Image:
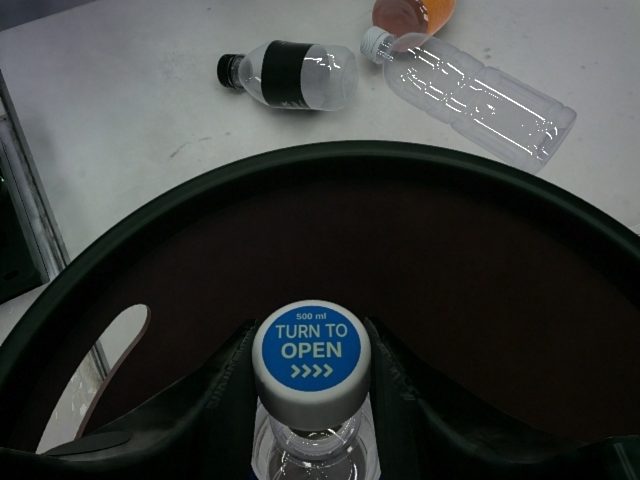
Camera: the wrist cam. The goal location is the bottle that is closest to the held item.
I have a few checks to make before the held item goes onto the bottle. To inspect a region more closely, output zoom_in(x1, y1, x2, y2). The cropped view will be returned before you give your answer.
zoom_in(190, 290, 380, 480)
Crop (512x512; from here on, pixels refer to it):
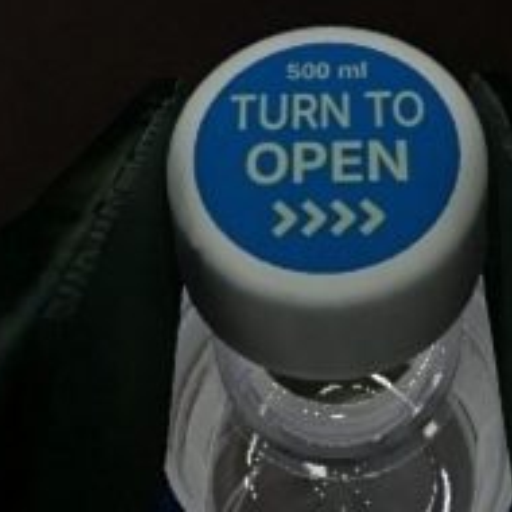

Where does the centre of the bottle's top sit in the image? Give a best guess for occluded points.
(336, 302)

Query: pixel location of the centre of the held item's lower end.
(331, 230)

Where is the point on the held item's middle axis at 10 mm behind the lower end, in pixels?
(328, 178)

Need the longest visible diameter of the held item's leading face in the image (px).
310 px

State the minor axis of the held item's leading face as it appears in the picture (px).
279 px

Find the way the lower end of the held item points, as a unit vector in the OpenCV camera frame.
[0.02, 0.69, 0.72]

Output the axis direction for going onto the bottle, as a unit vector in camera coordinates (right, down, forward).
[0.01, 0.50, 0.86]

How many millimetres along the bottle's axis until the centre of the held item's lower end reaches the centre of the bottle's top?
Can't tell exactly when looking along the axis: about 10 to 28 mm. A side view would help.

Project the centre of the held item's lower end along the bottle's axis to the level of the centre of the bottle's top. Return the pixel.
(334, 282)

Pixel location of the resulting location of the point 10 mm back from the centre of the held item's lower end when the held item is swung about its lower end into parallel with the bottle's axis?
(329, 201)

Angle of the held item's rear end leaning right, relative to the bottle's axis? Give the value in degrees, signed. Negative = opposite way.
-1

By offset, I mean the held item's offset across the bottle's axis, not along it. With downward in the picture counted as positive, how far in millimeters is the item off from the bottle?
-2.2 mm

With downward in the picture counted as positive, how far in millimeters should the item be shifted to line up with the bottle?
+2.2 mm

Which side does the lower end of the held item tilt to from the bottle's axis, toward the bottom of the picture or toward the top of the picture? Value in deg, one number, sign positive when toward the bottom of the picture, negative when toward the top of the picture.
14

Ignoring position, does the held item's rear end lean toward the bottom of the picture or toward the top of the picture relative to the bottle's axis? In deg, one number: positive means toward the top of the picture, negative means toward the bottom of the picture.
14

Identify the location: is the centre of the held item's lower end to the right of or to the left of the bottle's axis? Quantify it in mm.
Left, 0.2 mm
